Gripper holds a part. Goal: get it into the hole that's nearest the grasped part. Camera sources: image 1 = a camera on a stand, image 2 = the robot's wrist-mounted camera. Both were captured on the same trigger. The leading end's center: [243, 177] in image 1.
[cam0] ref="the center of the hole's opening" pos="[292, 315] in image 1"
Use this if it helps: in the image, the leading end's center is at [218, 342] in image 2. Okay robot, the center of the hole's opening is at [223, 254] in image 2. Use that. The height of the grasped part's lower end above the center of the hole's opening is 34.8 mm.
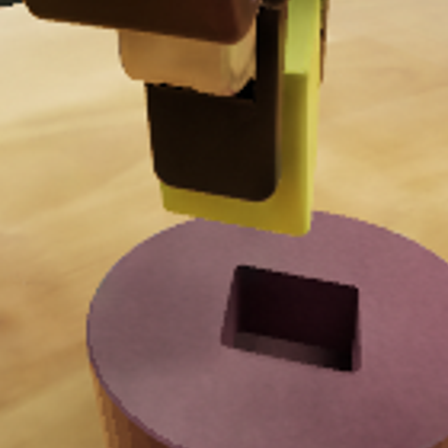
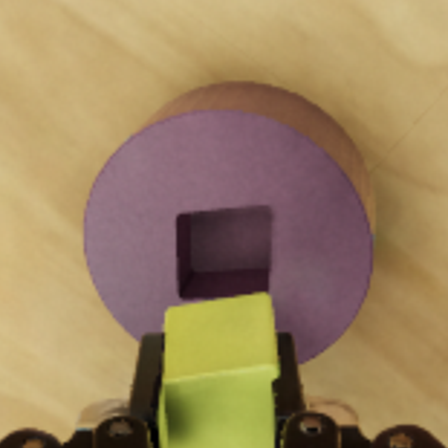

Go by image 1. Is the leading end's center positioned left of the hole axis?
yes
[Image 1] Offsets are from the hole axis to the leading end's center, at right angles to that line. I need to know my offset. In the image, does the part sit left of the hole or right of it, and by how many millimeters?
Left of it, 11.6 mm
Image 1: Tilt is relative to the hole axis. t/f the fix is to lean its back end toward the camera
false
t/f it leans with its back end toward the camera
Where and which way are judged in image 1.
true
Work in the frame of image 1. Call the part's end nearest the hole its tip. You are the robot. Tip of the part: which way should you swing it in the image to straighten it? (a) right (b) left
b
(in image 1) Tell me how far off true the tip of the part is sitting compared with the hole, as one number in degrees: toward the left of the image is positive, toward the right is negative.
-4°
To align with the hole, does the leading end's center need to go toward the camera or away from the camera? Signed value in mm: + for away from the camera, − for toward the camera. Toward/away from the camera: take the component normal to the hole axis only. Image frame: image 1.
2.1
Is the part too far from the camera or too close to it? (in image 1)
Too close to the camera, by 2.1 mm.
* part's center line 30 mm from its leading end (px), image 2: [218, 408]
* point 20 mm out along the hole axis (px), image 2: [211, 282]
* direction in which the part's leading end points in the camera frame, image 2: [0.01, -0.60, 0.80]
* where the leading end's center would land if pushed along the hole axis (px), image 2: [238, 286]
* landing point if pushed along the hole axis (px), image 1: [240, 319]
